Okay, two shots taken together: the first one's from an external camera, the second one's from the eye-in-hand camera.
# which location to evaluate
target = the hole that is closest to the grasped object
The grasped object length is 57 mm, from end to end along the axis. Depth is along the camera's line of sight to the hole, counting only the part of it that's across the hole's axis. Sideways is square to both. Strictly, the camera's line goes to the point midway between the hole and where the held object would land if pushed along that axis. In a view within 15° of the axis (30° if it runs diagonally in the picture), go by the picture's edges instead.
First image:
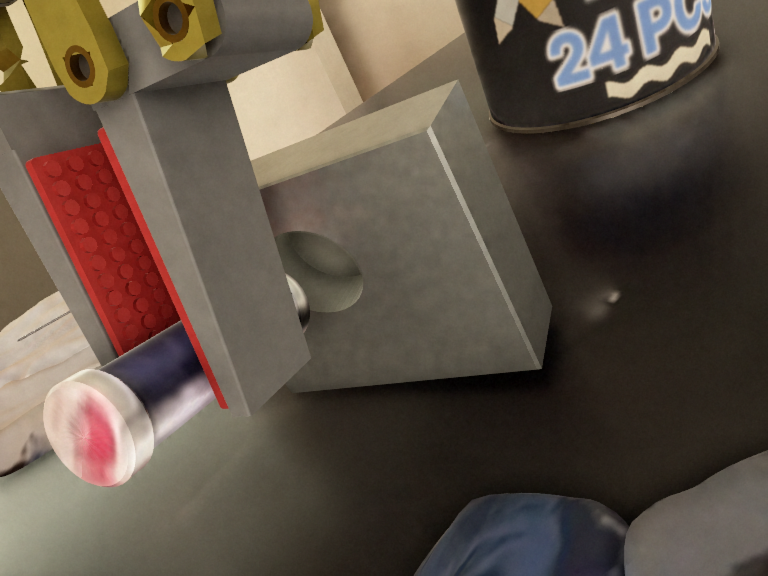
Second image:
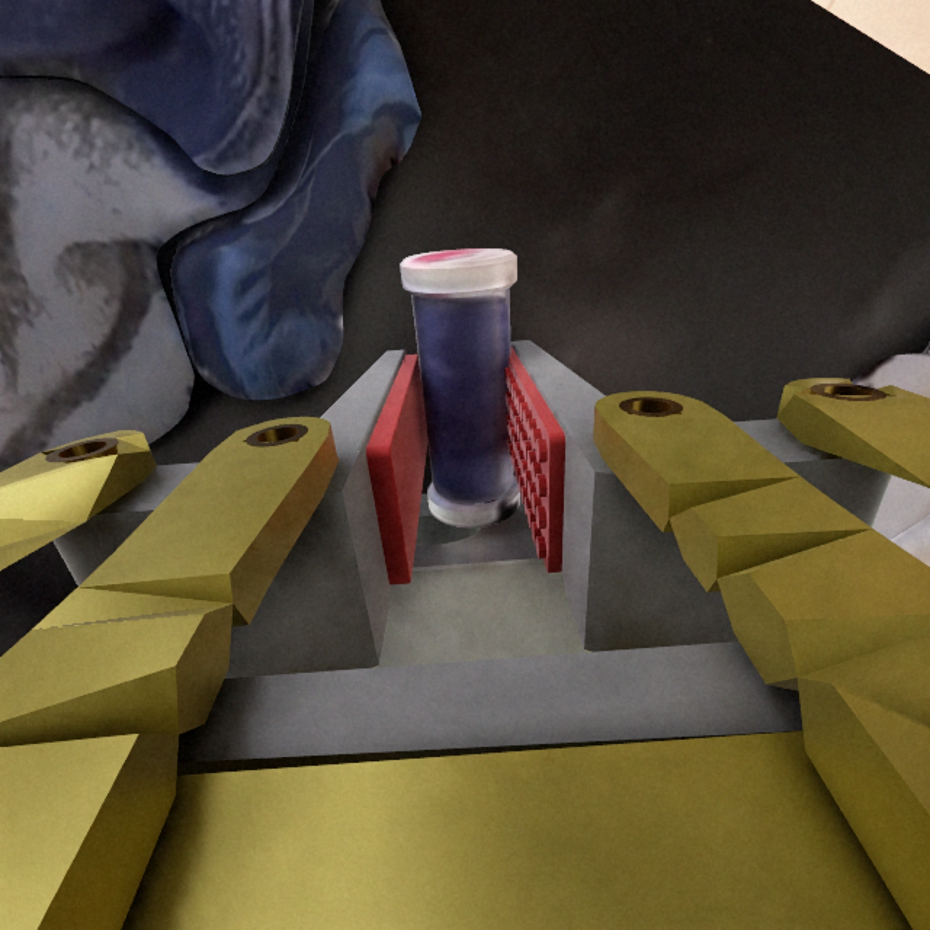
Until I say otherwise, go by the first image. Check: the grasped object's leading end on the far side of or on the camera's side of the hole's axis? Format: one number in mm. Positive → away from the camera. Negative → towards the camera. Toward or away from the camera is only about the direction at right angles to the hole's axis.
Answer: 13

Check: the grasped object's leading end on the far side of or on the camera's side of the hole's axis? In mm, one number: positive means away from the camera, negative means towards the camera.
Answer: 13

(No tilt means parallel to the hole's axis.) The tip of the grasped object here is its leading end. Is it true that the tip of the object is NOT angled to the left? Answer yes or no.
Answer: yes

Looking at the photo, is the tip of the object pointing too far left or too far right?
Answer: It's pointing too far right.

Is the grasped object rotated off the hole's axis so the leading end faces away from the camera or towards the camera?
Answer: Away

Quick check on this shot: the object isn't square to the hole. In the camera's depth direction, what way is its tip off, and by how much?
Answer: Away from the camera, 14°
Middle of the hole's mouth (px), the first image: (311, 273)
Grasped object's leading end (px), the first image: (273, 306)
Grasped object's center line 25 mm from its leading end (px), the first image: (205, 342)
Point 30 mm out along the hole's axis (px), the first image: (253, 361)
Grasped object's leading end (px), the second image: (474, 504)
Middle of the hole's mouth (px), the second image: (424, 529)
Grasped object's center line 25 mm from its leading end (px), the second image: (469, 414)
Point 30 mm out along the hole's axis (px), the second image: (415, 406)
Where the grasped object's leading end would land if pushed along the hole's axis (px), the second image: (475, 520)
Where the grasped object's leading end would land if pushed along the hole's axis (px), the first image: (281, 295)

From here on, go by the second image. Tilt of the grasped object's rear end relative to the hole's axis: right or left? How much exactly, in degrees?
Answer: 2° left

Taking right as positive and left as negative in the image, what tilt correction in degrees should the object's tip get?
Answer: -2°

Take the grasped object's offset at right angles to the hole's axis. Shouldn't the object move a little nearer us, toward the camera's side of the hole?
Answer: Yes

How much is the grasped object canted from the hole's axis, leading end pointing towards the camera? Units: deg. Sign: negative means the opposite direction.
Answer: -23

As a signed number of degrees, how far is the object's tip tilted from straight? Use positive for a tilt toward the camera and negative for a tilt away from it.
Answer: -23°
